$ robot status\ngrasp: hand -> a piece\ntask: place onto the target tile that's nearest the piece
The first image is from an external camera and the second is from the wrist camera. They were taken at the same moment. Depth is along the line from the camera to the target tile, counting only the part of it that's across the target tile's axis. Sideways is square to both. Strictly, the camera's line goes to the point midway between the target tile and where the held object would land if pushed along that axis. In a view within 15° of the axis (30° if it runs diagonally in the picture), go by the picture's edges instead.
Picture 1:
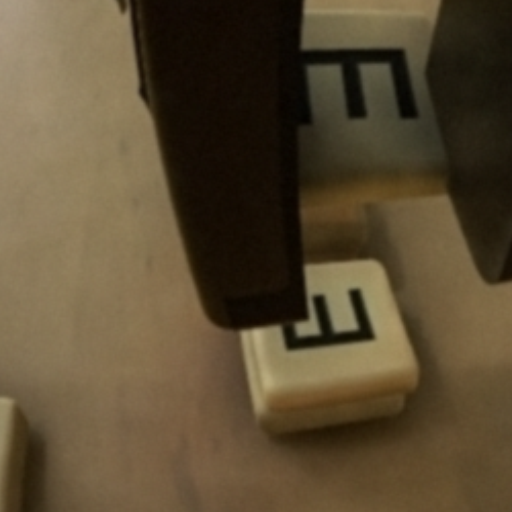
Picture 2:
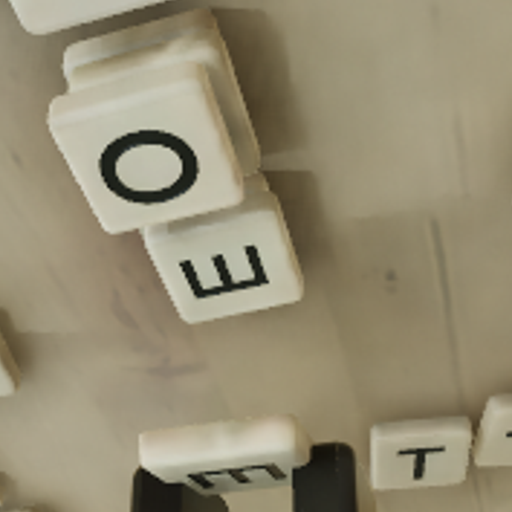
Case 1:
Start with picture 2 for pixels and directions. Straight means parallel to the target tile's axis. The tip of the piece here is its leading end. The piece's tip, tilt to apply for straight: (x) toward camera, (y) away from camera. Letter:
y

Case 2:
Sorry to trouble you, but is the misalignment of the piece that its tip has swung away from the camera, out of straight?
No
